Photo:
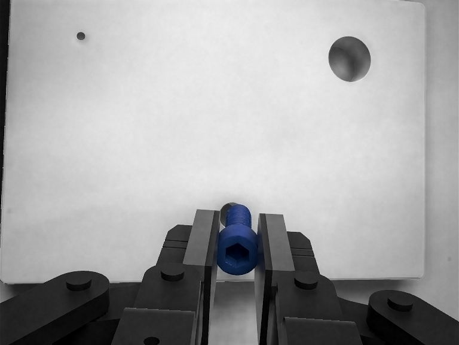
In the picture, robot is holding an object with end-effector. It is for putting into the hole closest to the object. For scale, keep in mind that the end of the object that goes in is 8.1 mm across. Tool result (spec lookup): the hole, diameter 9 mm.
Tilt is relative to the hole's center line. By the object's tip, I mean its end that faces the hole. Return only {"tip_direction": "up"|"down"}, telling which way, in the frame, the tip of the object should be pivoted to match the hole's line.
{"tip_direction": "down"}

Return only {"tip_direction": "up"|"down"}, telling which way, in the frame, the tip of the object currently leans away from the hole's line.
{"tip_direction": "up"}

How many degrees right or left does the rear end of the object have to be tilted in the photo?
14° right.
